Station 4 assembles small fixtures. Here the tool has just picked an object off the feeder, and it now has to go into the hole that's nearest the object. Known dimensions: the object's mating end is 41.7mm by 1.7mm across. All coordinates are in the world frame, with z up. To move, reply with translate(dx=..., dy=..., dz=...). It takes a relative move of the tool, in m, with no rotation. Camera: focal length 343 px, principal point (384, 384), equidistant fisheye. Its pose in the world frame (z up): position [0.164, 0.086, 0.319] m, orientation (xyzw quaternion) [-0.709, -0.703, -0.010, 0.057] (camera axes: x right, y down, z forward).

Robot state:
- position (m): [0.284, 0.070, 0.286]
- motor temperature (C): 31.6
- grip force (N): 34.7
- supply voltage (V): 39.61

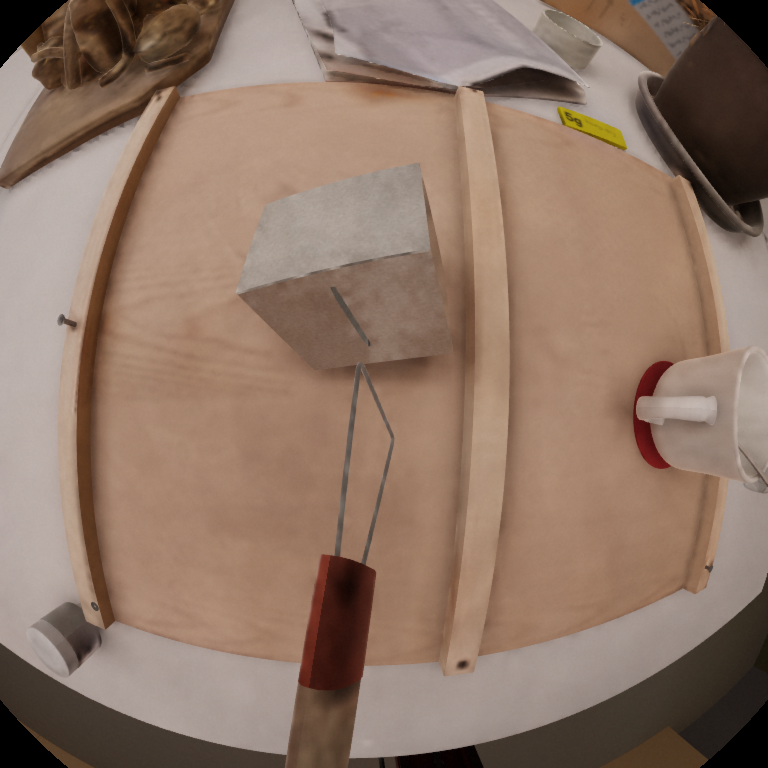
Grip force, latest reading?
34.7 N

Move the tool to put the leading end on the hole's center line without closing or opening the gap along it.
translate(dx=0.004, dy=-0.010, dz=-0.012)

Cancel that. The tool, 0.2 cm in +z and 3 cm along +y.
translate(dx=0.000, dy=0.030, dz=0.002)
